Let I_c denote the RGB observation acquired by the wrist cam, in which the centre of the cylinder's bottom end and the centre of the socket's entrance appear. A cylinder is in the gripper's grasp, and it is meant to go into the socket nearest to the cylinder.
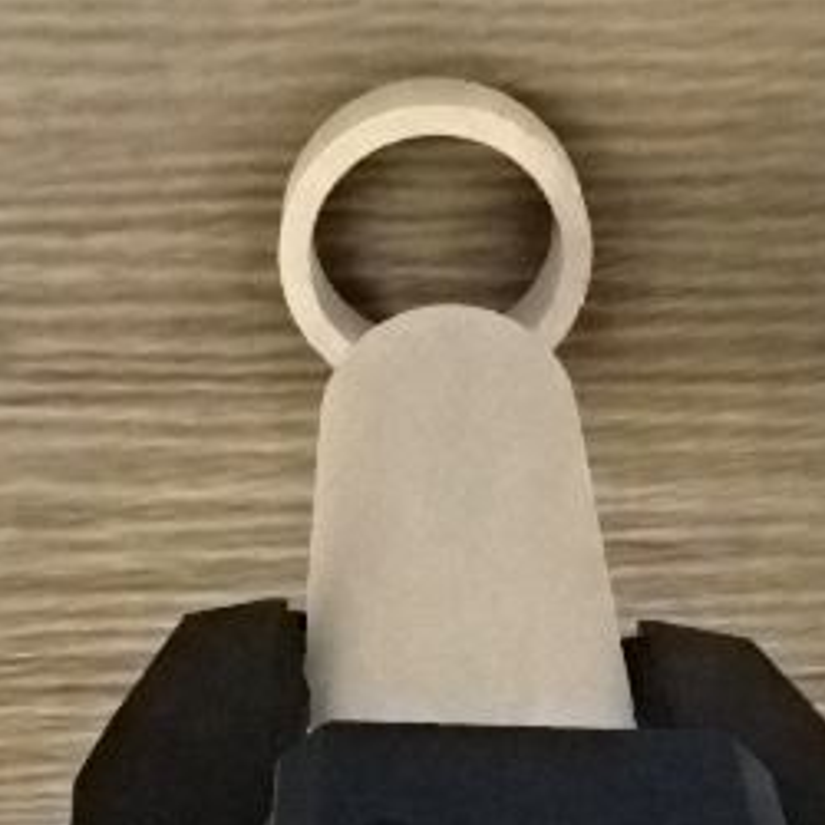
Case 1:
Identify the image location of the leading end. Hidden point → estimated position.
(448, 424)
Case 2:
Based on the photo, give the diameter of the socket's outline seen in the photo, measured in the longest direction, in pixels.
253
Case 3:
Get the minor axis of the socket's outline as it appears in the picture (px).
237
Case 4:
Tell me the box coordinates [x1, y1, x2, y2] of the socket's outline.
[310, 136, 561, 374]
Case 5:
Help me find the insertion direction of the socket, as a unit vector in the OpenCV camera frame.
[-0.01, -0.39, 0.92]
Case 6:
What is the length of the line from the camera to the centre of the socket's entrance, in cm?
28.6 cm
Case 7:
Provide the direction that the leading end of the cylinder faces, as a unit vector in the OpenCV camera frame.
[0.00, -0.40, 0.92]
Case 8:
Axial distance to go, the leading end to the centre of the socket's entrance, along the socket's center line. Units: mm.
43 mm
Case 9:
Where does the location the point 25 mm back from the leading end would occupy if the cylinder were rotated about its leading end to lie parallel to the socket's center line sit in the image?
(457, 519)
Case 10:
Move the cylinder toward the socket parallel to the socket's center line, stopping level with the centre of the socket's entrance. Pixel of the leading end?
(437, 297)
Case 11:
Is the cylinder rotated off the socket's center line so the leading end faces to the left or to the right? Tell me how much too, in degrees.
1 degree right
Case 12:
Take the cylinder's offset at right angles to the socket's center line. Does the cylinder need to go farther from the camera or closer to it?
Closer to the camera, by 5 mm.
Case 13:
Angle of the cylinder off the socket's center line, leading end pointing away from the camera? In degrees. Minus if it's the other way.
-1
